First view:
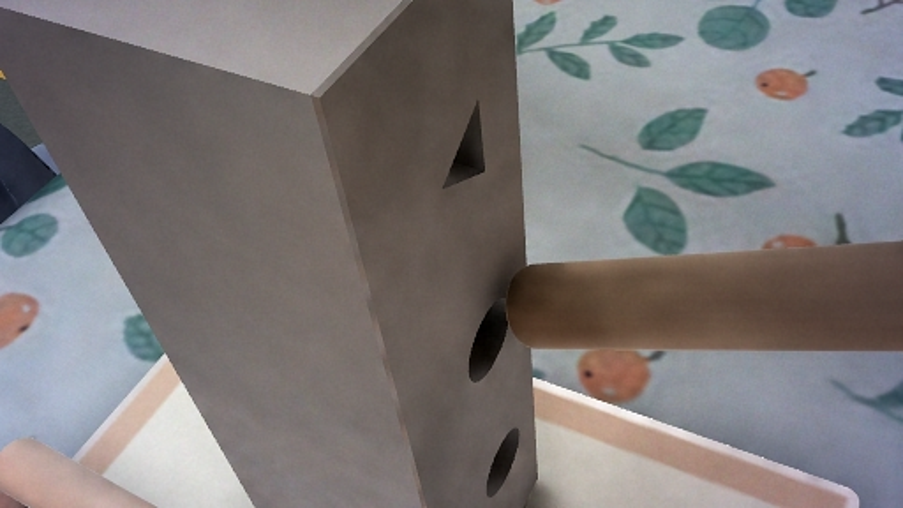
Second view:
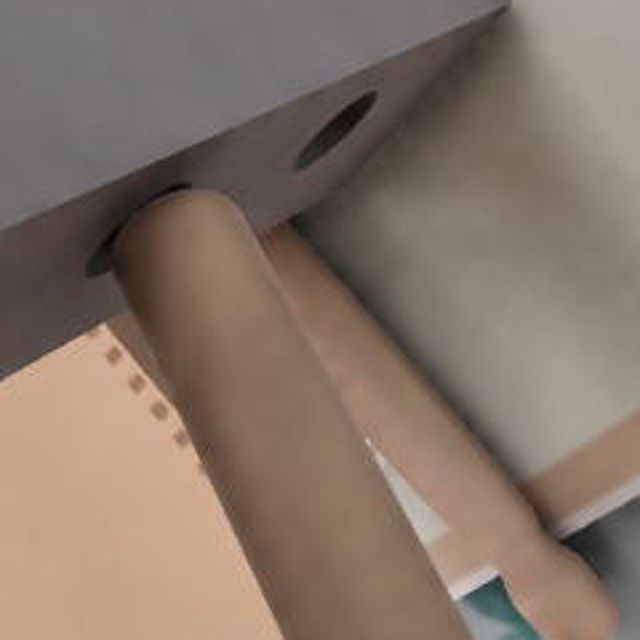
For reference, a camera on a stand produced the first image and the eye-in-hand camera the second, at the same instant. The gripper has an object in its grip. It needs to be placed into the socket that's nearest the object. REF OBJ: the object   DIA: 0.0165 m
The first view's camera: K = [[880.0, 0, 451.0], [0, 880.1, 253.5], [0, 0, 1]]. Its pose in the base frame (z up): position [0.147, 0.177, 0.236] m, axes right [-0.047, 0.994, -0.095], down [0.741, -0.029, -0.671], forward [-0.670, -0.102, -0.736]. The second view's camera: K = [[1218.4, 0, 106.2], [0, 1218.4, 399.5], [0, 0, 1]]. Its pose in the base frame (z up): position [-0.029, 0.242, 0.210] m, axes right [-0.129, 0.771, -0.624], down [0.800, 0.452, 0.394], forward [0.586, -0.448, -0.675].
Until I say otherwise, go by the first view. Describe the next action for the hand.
Swing the object's tail end 17° toward the bottom of the picture and 18° further from the camera, pivoting on its leading end. Move the object 8.1 mm toward the bottom of the picture and 1.1 mm nearer to the camera. Then slide it straight in.
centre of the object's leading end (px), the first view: (517, 306)
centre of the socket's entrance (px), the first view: (489, 340)
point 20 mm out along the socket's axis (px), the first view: (584, 376)
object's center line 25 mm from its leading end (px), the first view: (633, 303)
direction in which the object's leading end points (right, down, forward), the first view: [-0.79, 0.06, 0.61]
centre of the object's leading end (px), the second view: (163, 218)
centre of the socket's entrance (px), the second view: (138, 230)
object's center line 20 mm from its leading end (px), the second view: (231, 351)
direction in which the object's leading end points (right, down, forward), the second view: [-0.35, -0.81, 0.47]
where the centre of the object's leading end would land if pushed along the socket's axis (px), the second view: (149, 201)
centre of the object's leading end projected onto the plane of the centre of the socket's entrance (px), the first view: (505, 302)

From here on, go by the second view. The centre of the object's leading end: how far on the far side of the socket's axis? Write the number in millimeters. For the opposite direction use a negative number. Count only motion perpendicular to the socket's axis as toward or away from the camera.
-7.5

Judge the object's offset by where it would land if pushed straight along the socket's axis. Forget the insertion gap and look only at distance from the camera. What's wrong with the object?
Too close to the camera.

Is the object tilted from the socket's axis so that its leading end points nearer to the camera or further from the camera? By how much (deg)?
further, 22°
